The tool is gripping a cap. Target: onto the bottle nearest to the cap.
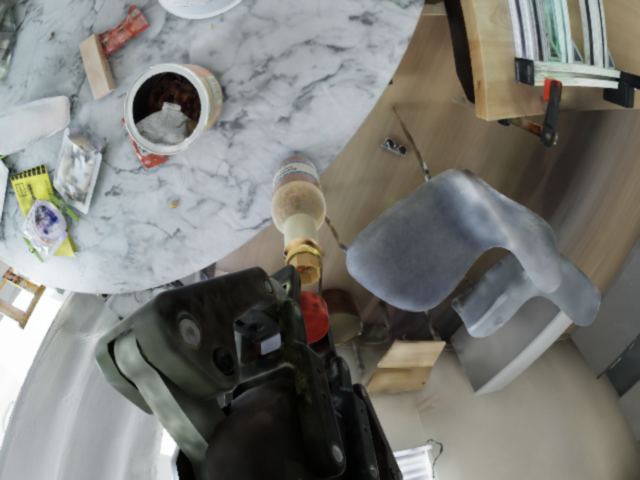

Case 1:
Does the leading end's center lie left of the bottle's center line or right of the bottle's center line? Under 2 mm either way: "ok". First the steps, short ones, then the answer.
Leading end at [303, 309], bottle at [305, 274]
Gap along the axis ≈ 34.4 mm
Pushed straight on, it lands at [298, 267]
Its miss has a component of 5.7 px left
Scale that way ≈ 1.63 px/mm
Offset = 5.7 / 1.63 = 3.5 mm
So: Left

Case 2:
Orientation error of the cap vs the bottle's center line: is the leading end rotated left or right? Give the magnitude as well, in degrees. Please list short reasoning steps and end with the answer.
Leading end at [303, 309]
10 mm back along its center line: [304, 322]
If it were straight, that would be at [304, 325]
The difference has a component of 0.1 px left
At about 2.06 px/mm, that's 0.1 / 2.06 = 0.0 mm
Its back end leans asin(0.0 / 10) = 0° that way
So: 0 degrees

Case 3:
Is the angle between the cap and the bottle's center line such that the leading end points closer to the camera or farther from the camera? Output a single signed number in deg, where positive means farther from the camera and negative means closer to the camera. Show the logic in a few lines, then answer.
Leading end at [303, 309]
10 mm back along its center line: [304, 322]
If it were straight, that would be at [304, 325]
The difference has a component of 2.0 px closer to the camera
At about 1.26 px/mm, that's 2.0 / 1.26 = 1.6 mm
Its back end leans asin(1.6 / 10) = 9° that way, so its leading end points farther from the camera
So: 9

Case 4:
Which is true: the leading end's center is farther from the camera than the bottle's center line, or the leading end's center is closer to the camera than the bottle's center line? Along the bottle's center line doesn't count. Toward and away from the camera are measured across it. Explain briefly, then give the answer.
Leading end at [303, 309], bottle at [305, 274]
Gap along the axis ≈ 34.4 mm
Pushed straight on, it lands at [298, 267]
Its miss has a component of 8.0 px closer to the camera
Scale that way ≈ 1.23 px/mm
Offset = 8.0 / 1.23 = 6.5 mm
So: Closer
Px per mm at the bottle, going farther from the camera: 1.2
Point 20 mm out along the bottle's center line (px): [308, 297]
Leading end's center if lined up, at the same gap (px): [310, 317]
